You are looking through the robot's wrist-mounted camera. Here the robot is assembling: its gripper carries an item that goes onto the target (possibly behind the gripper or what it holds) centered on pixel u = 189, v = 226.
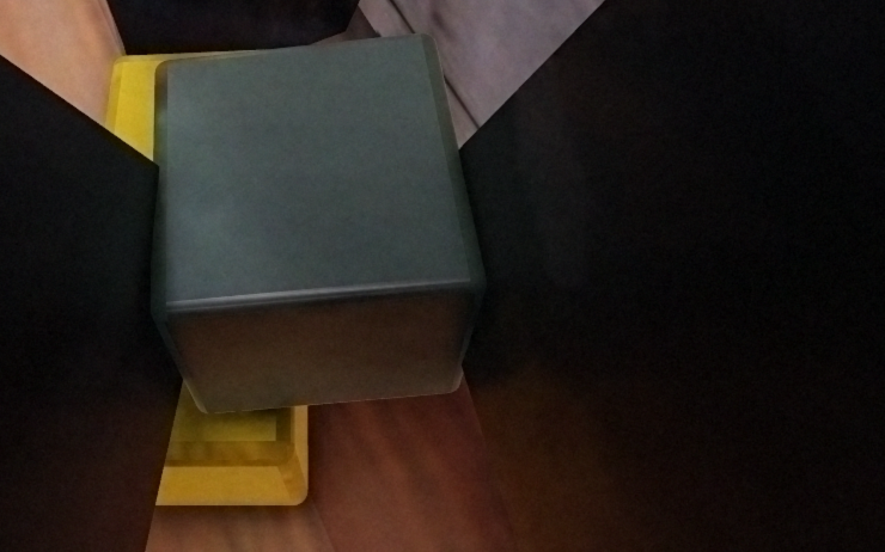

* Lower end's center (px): [317, 289]
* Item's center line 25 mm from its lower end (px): [305, 182]
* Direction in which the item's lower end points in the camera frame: [0.09, 0.54, 0.84]
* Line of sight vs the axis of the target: 28.7°
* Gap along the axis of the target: 2.0 mm
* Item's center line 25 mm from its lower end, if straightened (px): [305, 191]
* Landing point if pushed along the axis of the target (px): [318, 295]
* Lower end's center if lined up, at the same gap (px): [187, 220]

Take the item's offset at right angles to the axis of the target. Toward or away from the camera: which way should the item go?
Away from the camera

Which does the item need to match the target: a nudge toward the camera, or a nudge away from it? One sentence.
It needs a nudge away from the camera.

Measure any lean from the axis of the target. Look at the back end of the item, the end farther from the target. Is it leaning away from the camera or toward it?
Away

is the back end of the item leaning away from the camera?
yes

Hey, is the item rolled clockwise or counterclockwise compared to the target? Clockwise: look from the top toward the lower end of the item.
Counterclockwise

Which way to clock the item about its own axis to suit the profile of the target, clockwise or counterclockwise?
Clockwise

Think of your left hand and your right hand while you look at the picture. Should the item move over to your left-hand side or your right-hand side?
It should move over to the left-hand side.

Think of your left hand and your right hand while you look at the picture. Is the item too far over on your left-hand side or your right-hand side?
It's too far over on the right-hand side.

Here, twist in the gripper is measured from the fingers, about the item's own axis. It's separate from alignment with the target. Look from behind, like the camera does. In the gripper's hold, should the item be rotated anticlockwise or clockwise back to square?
It should be rotated clockwise by 2.4 degrees.

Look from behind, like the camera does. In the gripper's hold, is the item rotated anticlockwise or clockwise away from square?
It's rotated anticlockwise by 2.4 degrees.

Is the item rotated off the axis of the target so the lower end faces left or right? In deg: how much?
Left, 0.6°

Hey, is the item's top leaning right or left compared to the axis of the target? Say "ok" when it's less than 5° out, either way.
ok
